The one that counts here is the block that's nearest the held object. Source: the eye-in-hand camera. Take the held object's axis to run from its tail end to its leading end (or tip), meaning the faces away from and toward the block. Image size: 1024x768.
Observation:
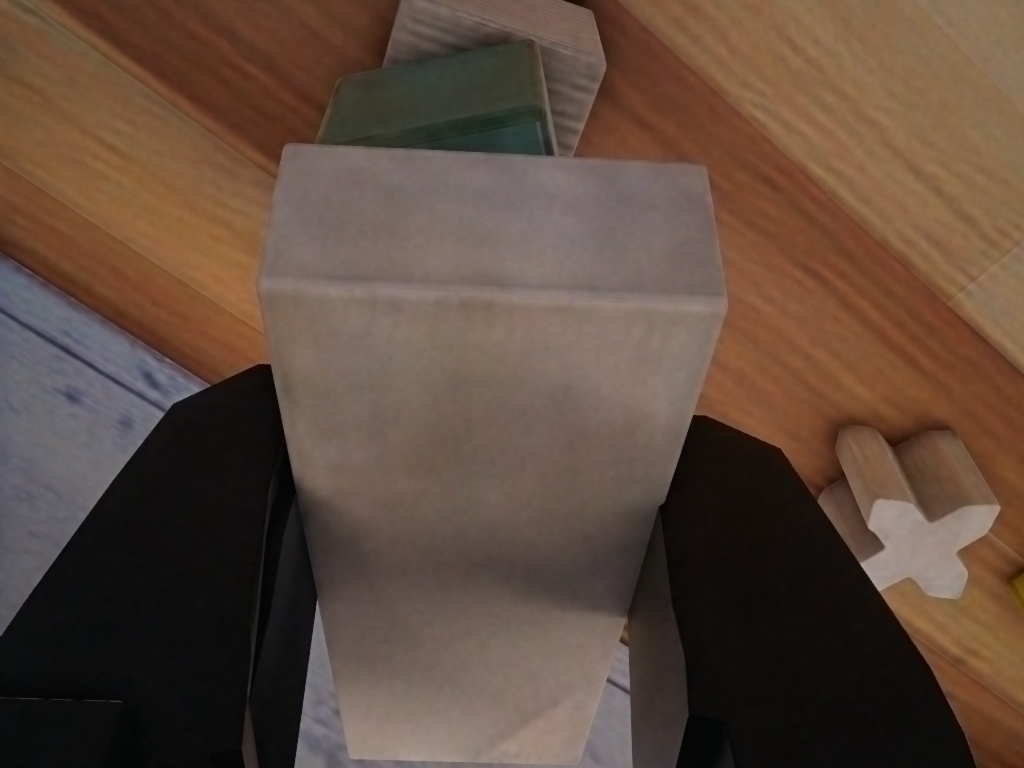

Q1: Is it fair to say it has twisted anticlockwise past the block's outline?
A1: No

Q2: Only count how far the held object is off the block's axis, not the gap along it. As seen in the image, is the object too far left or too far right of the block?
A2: Too far right

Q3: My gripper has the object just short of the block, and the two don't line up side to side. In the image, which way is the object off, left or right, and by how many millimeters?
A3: Right, 4.2 mm

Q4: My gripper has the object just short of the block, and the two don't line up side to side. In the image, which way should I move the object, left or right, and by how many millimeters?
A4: Left, 4.2 mm

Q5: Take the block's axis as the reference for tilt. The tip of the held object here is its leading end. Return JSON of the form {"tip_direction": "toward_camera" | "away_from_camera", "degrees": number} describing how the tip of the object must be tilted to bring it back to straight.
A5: {"tip_direction": "away_from_camera", "degrees": 19}

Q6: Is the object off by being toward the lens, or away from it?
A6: Away from the lens, 10.0 mm.

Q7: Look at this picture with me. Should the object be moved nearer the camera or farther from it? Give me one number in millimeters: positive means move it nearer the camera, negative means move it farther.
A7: +10.0 mm
